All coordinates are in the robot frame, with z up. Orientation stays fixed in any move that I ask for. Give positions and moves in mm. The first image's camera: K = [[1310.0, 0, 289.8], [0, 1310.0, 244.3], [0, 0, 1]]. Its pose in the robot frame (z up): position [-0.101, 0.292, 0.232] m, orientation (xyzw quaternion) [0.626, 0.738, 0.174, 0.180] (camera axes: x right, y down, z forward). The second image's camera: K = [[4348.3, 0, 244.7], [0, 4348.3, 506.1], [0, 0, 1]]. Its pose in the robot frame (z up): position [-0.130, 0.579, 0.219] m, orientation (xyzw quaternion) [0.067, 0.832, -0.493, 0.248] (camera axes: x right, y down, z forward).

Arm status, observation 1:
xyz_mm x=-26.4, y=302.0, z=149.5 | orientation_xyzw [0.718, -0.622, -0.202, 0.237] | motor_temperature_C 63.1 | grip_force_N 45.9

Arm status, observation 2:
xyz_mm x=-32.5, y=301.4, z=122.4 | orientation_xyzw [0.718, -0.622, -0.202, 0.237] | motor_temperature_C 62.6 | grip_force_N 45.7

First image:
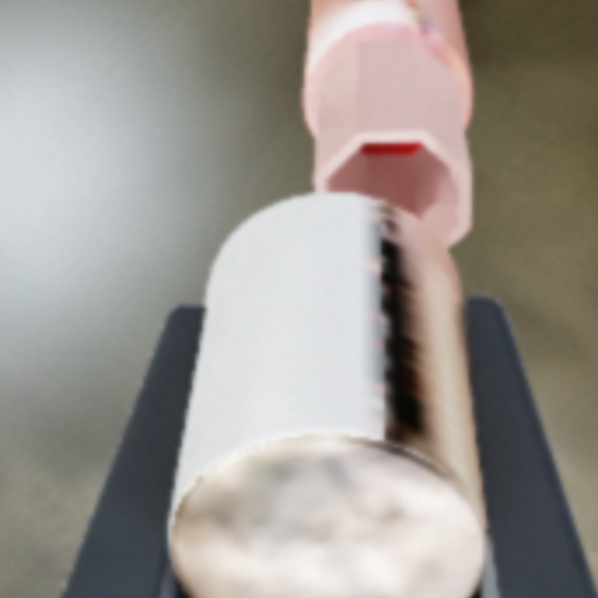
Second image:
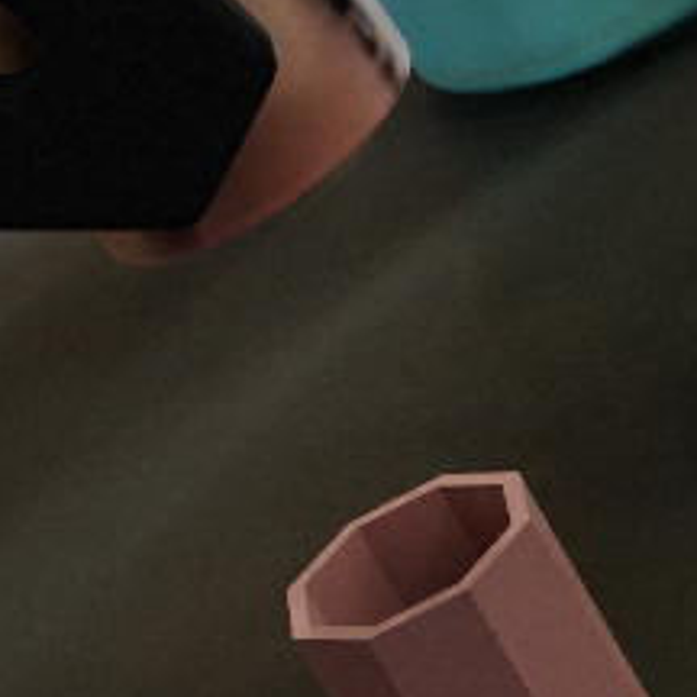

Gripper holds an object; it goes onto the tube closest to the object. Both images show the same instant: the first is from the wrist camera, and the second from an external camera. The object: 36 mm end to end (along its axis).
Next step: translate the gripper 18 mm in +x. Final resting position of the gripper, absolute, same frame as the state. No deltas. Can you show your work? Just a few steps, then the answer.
Now at x=-32.5, y=301.4, z=122.4
Move by x=18.0, y=0.0, z=0.0
x: -32.5 + 18.0 = -14.5
y: 301.4 + 0.0 = 301.4
z: 122.4 + 0.0 = 122.4
Answer: x=-14.5, y=301.4, z=122.4
